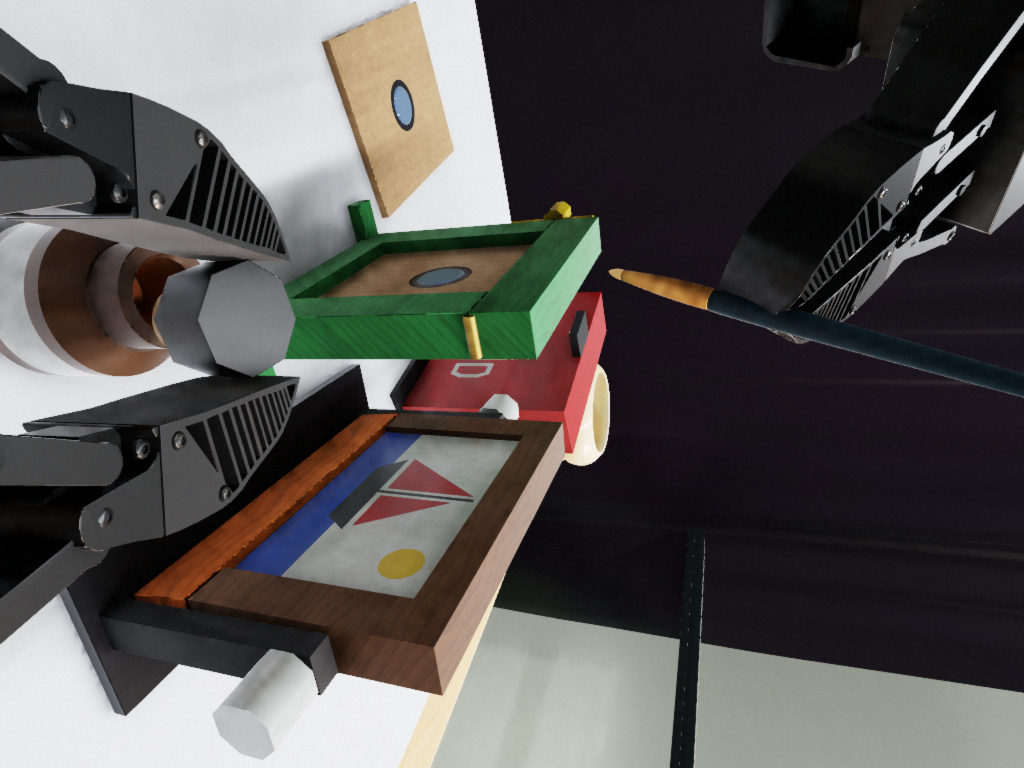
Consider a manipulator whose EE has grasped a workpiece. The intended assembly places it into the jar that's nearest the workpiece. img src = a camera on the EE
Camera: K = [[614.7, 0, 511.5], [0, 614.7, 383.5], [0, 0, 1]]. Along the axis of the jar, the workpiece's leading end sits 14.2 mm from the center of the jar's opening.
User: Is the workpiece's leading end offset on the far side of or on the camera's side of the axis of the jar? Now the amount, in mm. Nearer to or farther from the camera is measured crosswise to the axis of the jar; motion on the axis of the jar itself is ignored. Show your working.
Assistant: Leading end at [183, 319], jar at [168, 294]
Gap along the axis ≈ 14.2 mm
Pushed straight in, it lands at [147, 320]
Its miss has a component of 24.4 px towards the camera
Scale that way ≈ 2.82 px/mm
Offset = 24.4 / 2.82 = 8.7 mm
Final answer: Camera's side, 8.7 mm
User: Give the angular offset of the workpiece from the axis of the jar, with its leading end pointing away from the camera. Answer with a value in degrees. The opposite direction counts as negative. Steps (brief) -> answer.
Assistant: If it were straight, the workpiece would be seen about 42° from end-on
It's seen about 34° from end-on
Its rear end leans 42 - 34 = 8° towards the camera, so its leading end points away from the camera
Final answer: 8
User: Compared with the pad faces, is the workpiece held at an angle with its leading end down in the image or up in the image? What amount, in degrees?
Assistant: 0 degrees
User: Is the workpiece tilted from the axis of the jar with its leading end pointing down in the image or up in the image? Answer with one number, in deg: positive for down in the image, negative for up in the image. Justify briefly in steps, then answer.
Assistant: Leading end at [183, 319]
20 mm back along its center line: [228, 319]
If it were straight, that would be at [236, 318]
The difference has a component of 0.5 px down in the image
At about 3.57 px/mm, that's 0.5 / 3.57 = 0.1 mm
Its rear end leans asin(0.1 / 20) = 0° that way
Final answer: 0
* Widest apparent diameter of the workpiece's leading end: 69 px
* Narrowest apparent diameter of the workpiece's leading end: 63 px
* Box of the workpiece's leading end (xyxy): [149, 285, 213, 353]
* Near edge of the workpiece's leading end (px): [149, 321]
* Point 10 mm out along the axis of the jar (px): [193, 293]
